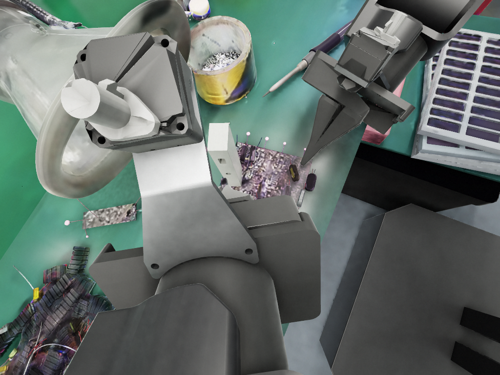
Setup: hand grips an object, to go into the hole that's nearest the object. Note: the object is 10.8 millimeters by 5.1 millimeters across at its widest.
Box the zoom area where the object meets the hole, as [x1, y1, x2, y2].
[180, 120, 280, 220]
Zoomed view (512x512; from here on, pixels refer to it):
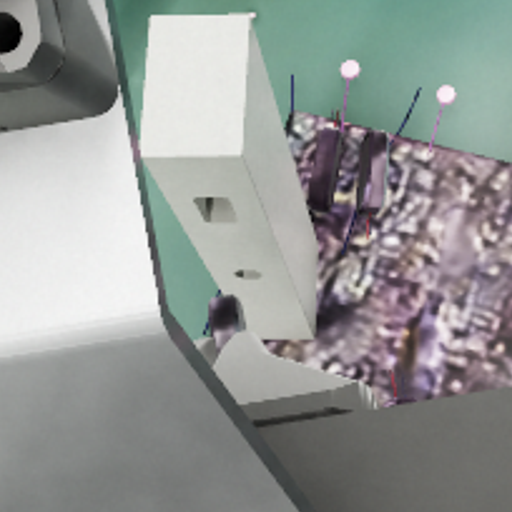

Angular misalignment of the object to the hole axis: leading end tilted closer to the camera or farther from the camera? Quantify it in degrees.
1.6 degrees farther

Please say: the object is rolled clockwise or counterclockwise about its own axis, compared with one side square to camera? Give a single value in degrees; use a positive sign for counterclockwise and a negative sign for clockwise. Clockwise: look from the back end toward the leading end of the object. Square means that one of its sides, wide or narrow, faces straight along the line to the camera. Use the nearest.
8.3

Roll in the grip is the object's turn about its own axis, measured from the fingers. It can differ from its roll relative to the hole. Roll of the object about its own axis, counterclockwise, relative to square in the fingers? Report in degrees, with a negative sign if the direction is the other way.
0.2

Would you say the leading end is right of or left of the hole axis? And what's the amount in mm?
2.3 mm right

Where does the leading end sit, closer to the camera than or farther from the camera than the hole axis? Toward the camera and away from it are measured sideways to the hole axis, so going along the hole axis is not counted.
Farther

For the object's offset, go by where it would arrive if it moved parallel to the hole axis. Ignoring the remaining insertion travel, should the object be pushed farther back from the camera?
No.
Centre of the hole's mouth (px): [216, 210]
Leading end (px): [224, 297]
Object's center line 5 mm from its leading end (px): [228, 324]
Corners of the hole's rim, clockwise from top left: [191, 197], [228, 197], [240, 223], [205, 223]
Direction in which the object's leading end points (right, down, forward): [-0.15, -0.95, 0.27]
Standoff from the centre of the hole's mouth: 13.2 mm
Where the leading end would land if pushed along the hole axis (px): [228, 228]
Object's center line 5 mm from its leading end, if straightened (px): [223, 324]
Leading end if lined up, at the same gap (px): [212, 282]
